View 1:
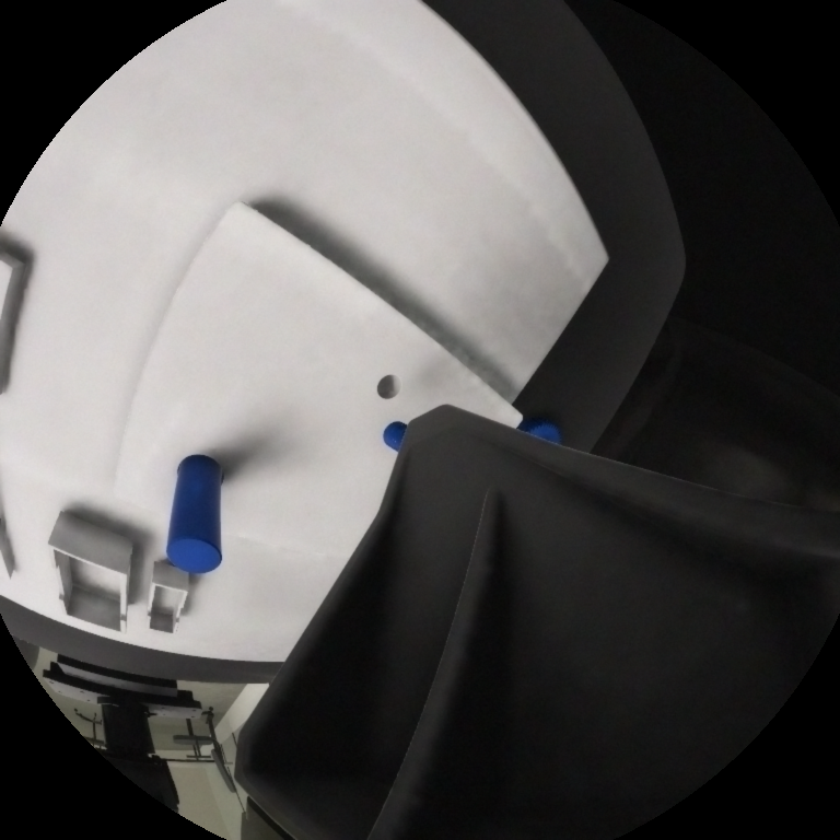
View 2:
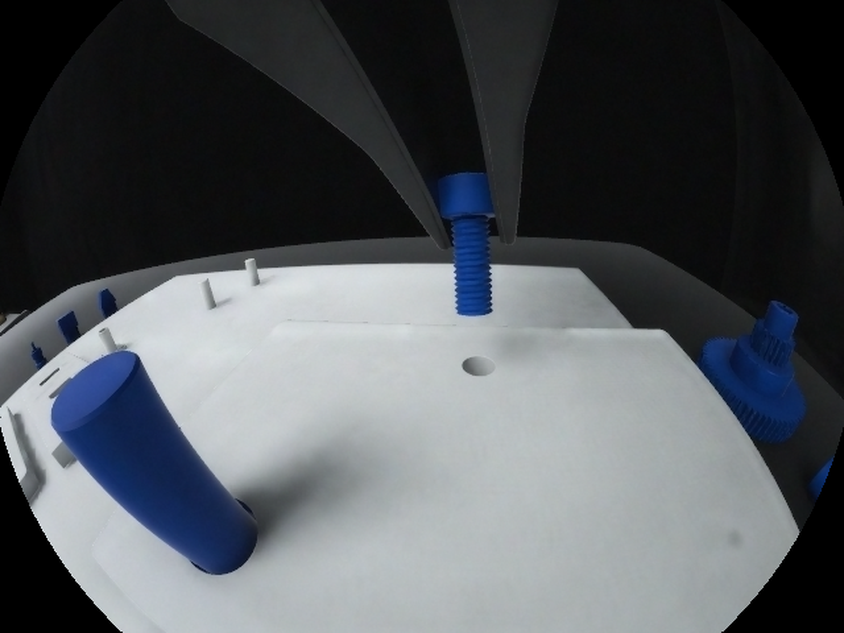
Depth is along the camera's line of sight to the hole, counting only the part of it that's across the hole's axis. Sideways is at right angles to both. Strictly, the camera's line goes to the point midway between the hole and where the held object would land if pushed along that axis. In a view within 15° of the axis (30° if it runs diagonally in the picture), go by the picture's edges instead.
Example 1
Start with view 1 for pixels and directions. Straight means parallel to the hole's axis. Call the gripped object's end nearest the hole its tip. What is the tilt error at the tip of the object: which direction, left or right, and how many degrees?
Left, 13.0°
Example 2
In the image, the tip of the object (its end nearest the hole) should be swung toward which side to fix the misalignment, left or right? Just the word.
right
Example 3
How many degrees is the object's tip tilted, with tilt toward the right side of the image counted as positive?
-13.0°
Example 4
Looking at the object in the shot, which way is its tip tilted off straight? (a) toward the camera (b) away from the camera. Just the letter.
b
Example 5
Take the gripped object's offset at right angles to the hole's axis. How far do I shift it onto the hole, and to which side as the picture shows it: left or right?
8.7 mm to the right
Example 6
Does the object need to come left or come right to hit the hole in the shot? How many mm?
Right, 8.7 mm
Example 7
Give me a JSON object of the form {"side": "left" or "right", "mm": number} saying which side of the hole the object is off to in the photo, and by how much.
{"side": "left", "mm": 8.7}
